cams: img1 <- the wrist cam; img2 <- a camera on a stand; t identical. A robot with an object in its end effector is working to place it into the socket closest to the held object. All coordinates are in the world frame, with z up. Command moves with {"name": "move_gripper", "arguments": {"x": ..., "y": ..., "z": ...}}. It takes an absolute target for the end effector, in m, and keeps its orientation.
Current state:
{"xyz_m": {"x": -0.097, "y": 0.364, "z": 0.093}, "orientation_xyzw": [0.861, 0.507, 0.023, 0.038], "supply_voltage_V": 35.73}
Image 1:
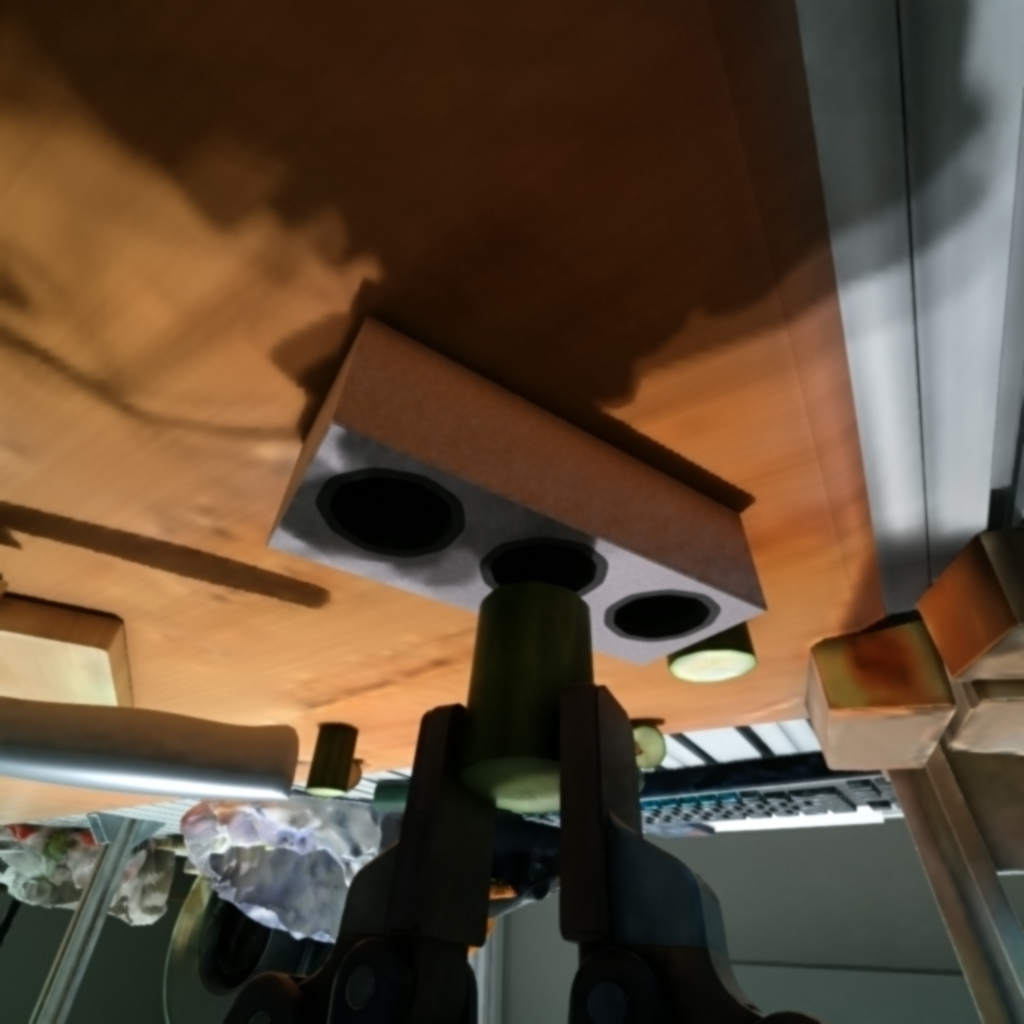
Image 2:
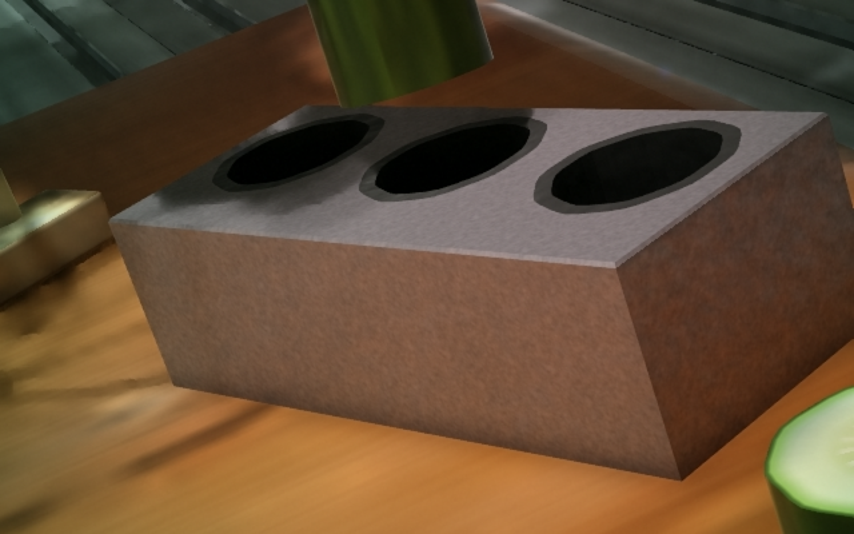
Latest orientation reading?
[0.861, 0.507, 0.023, 0.038]
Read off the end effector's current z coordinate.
0.093
